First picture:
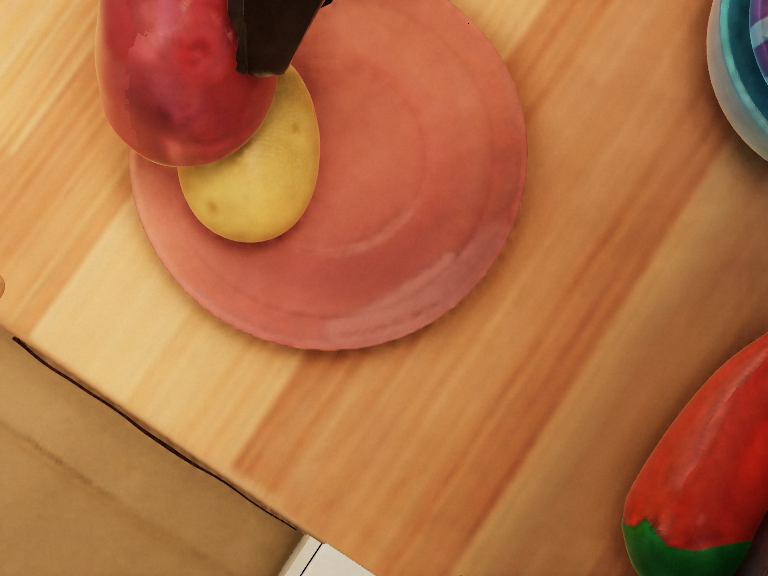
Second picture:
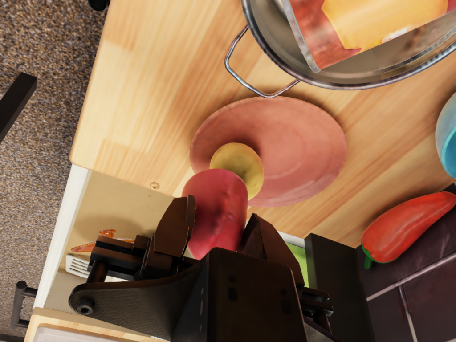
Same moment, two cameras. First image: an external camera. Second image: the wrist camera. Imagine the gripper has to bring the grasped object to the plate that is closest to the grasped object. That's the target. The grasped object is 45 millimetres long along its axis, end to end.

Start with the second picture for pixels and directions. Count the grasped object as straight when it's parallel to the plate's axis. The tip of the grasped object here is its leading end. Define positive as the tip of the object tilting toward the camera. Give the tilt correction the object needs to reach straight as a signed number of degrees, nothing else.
10

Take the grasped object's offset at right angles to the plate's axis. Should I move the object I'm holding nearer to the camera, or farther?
I should move it farther.

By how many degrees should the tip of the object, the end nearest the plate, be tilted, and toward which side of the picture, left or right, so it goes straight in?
2° to the right

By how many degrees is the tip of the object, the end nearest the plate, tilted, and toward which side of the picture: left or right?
2° to the left

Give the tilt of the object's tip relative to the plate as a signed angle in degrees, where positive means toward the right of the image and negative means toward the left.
-2°

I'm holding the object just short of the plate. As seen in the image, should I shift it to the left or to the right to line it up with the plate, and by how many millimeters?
To the right, 29.9 mm
